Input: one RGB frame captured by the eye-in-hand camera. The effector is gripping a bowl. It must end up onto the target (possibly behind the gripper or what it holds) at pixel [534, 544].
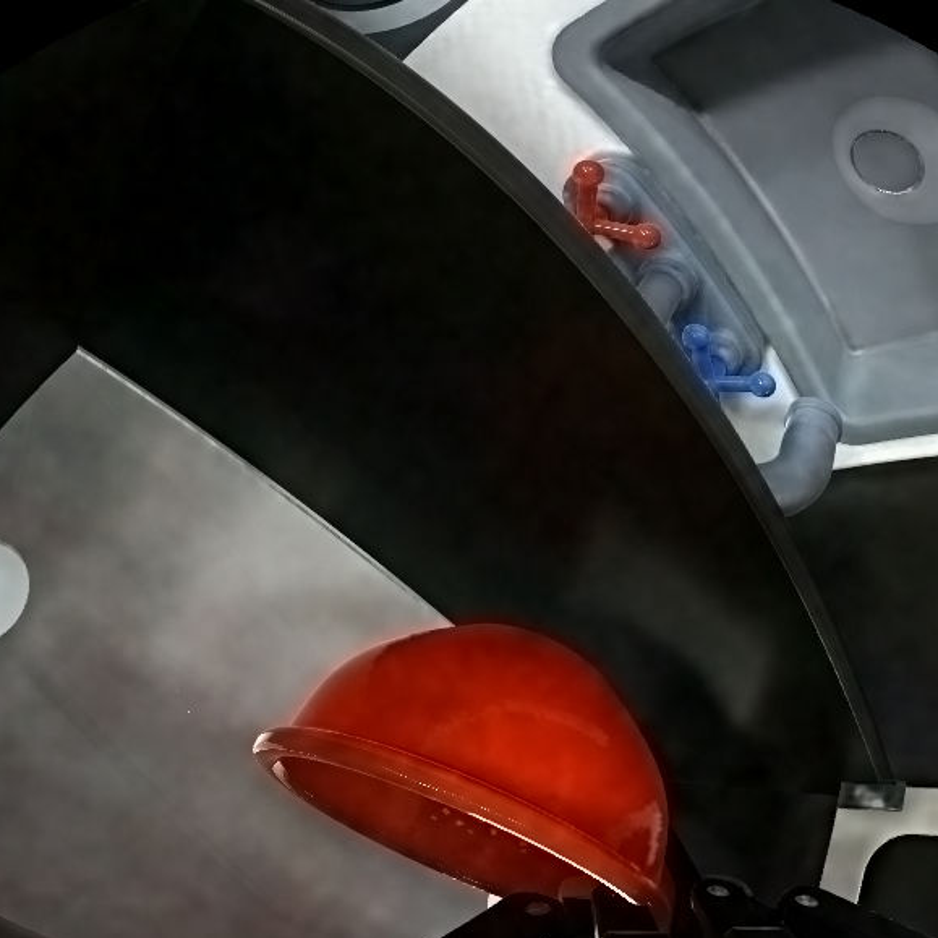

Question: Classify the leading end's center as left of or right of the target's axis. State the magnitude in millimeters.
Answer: right, 14 mm

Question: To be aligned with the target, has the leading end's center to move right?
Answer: no

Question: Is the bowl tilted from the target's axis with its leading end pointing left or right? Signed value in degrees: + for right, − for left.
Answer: 0

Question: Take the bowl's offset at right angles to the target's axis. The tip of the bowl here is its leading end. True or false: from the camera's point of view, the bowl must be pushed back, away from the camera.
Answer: False

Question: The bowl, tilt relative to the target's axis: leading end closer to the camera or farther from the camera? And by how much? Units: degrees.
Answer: 0°
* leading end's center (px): [530, 676]
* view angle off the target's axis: 53°
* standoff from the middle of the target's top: 31 mm
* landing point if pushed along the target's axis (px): [568, 591]
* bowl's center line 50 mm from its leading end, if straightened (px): [456, 845]
